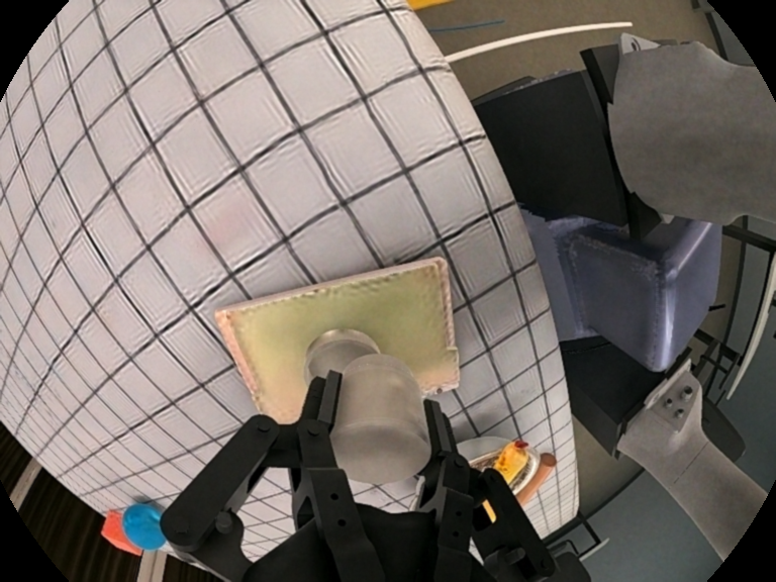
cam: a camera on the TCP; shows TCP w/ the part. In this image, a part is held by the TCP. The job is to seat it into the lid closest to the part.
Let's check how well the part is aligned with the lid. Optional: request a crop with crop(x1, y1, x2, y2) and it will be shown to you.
crop(310, 270, 540, 500)
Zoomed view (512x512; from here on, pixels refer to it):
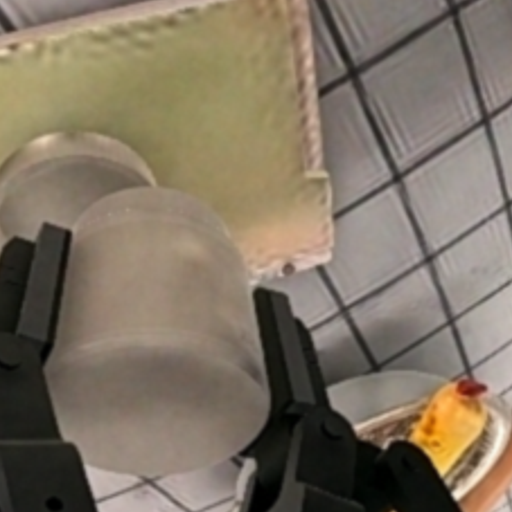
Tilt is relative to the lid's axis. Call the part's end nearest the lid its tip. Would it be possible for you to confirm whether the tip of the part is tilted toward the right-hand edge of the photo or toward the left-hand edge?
It is tilted toward the right-hand edge.
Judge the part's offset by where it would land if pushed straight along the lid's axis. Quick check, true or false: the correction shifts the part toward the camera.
True
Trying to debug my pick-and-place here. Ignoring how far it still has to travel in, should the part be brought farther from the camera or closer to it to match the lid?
Closer
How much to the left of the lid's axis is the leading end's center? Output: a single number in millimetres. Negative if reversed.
-18
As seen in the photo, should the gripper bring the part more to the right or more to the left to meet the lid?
It should bring it more to the left.
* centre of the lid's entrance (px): [76, 232]
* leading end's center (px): [150, 252]
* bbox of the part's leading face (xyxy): [69, 186, 230, 308]
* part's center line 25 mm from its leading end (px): [150, 321]
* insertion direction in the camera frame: [-0.20, -0.36, 0.91]
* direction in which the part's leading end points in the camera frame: [-0.03, -0.38, 0.93]
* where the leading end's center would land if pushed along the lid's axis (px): [146, 240]
